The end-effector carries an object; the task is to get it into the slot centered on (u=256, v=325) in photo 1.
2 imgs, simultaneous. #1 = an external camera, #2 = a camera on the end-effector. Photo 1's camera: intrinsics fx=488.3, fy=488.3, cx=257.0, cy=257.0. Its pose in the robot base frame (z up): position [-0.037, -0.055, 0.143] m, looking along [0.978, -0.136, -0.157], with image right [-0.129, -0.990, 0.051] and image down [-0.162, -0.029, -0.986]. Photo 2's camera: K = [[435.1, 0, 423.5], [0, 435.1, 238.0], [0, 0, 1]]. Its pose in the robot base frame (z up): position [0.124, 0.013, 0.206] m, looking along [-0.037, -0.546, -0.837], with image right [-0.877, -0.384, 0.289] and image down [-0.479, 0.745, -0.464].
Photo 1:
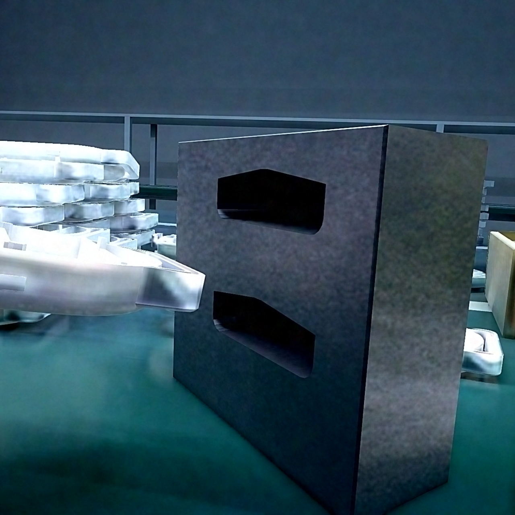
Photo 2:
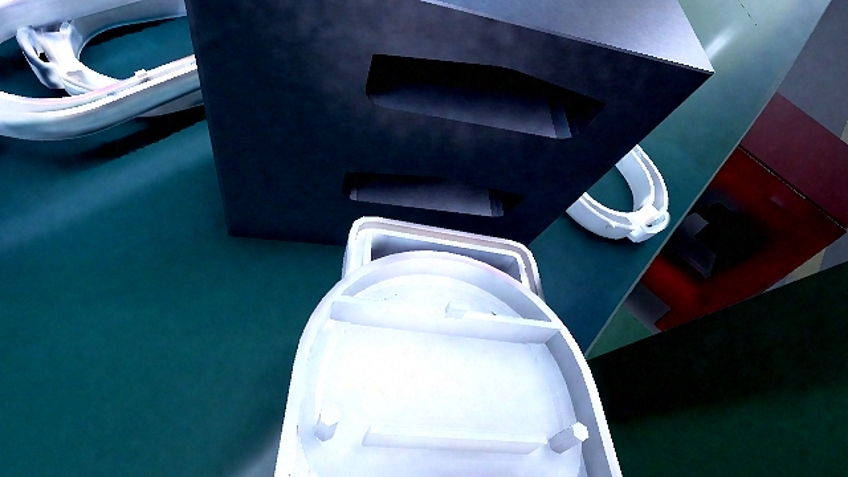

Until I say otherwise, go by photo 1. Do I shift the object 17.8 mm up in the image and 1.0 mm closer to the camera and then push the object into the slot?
No. That move goes the wrong way. Tilt the object's back end 12° down in the image, pivoting on its leading end. Shift the object 17.8 mm down in the image and 1.0 mm closer to the camera. Then guide it straight in.
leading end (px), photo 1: (176, 279)
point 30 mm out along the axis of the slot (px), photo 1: (175, 337)
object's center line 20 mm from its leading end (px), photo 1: (113, 270)
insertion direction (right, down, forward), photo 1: [0.83, -0.05, 0.56]
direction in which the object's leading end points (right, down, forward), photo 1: [0.84, 0.16, 0.51]
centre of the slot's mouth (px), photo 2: (435, 194)
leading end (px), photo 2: (439, 241)
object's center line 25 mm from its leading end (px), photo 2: (445, 325)
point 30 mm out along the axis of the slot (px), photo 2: (441, 278)
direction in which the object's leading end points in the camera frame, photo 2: [-0.03, -0.76, 0.65]
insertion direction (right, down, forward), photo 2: [-0.05, -0.88, 0.47]
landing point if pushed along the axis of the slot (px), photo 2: (433, 160)
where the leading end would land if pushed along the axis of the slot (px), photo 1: (248, 273)
